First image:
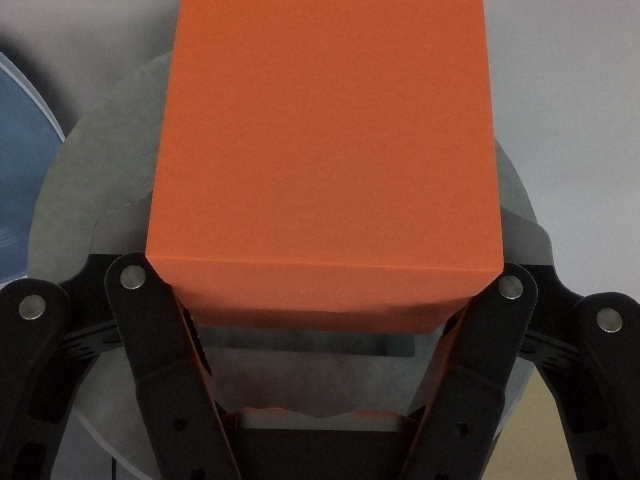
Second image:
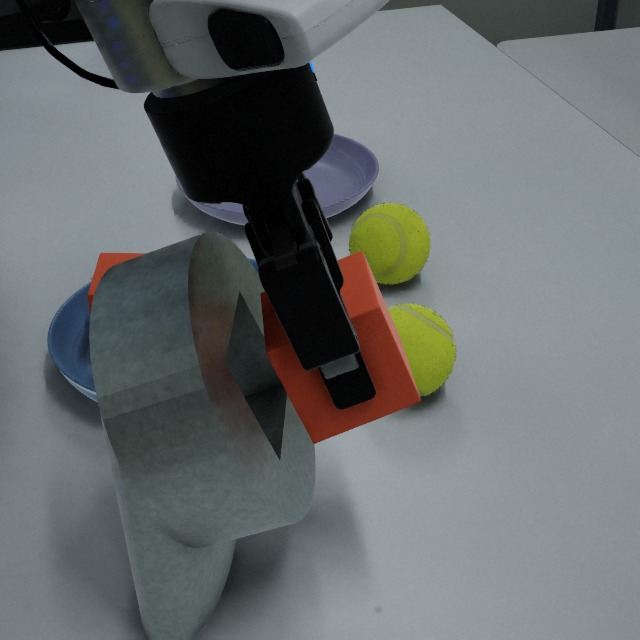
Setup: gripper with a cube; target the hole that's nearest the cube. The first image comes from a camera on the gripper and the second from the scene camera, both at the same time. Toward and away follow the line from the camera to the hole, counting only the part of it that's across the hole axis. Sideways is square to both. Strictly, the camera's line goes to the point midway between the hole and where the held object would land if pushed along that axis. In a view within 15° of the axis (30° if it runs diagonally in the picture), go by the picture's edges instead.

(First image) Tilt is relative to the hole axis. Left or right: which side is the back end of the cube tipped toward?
Left

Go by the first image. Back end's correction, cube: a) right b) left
a

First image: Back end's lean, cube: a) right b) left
b

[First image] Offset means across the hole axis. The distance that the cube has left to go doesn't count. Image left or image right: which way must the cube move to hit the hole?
Image left

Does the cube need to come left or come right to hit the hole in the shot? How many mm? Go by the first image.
Left, 1.1 mm

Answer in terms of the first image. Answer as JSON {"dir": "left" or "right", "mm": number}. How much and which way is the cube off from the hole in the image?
{"dir": "right", "mm": 1.1}

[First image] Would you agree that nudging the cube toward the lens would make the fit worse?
No

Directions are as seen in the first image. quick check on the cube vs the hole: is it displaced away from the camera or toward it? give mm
away from the camera, 0.6 mm
